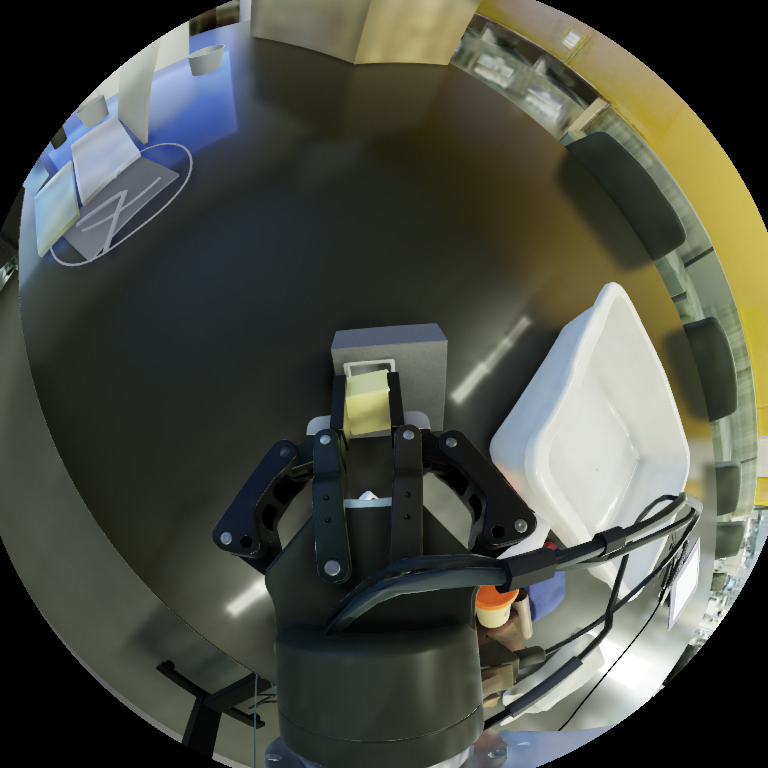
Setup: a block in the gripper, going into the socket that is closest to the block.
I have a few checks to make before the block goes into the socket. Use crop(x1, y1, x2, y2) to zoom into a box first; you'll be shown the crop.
crop(330, 310, 450, 430)
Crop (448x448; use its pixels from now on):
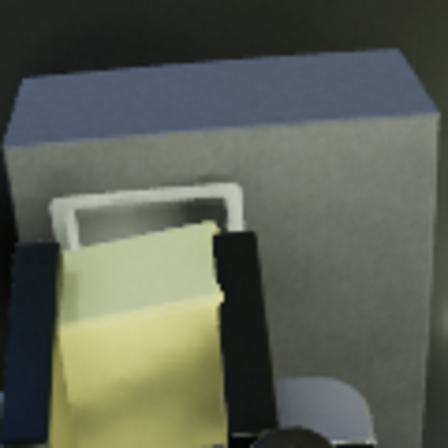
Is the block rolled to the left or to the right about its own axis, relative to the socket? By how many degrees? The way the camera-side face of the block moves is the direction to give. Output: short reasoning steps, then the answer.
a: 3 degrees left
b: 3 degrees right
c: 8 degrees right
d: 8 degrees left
Across its leading end, its midline runs from (66, 320) to (233, 288)
Matched to the socket, that would run from (64, 311) to (234, 298)
So it's rolled about 8° to the left
Answer: d
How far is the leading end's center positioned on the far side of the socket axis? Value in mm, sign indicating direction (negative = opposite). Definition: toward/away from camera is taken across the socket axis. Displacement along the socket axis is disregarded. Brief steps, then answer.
Leading end at (149, 304), socket at (153, 270)
Gap along the axis ≈ 19.5 mm
Pushed straight in, it lands at (148, 245)
Its miss has a component of 25.5 px nearer to the camera
Scale that way ≈ 4.78 px/mm
Offset = 25.5 / 4.78 = 5.3 mm
Answer: -5.3
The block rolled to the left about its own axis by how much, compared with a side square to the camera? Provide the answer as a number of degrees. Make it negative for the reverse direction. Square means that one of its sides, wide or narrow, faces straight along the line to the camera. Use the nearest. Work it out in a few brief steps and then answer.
Across its leading end, its midline runs from (66, 320) to (233, 288)
Square to the camera, that would run from (63, 304) to (234, 305)
So it's rolled about 14° to the left
Answer: 14
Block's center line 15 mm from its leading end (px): (148, 360)
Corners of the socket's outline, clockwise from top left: (64, 209), (227, 195), (236, 328), (84, 340)
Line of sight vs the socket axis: 31 degrees
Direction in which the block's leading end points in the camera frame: [-0.04, -0.54, 0.84]
